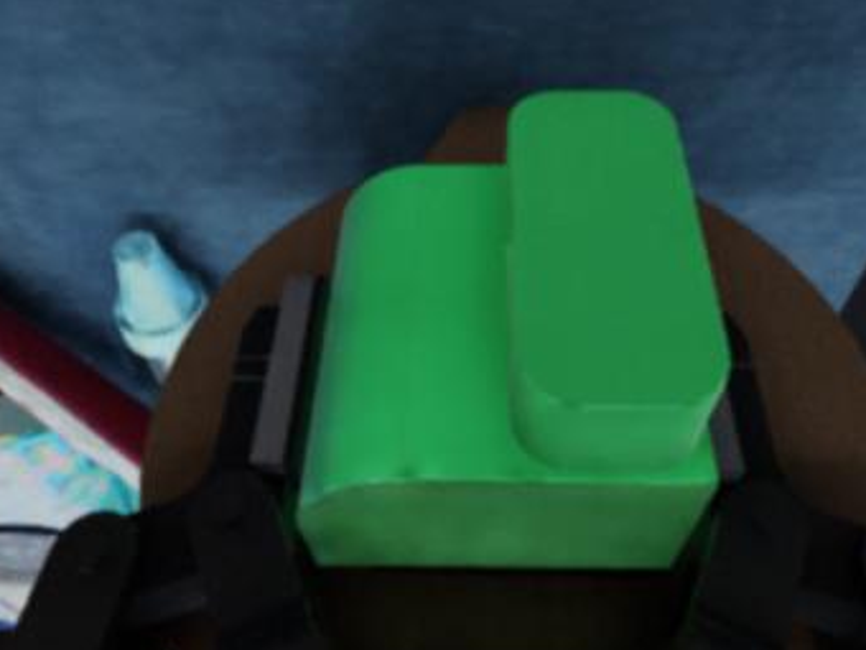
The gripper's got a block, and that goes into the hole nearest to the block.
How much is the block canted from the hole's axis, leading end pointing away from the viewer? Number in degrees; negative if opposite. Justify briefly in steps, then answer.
Leading end at (491, 406)
50 mm back along its center line: (494, 249)
If it were straight, that would be at (493, 252)
The difference has a component of 2.9 px away from the viewer
At about 5.25 px/mm, that's 2.9 / 5.25 = 0.6 mm
Its rear end leans asin(0.6 / 50) = 1° that way, so its leading end points toward the viewer
Answer: -1
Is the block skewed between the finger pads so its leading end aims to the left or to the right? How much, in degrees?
1° right
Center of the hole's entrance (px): (518, 412)
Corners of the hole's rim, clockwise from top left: (379, 283), (655, 287), (700, 579), (344, 571)
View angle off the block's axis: 27°
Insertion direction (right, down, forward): [0.02, 0.64, 0.77]
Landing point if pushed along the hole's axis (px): (491, 411)
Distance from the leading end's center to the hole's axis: 5.5 mm
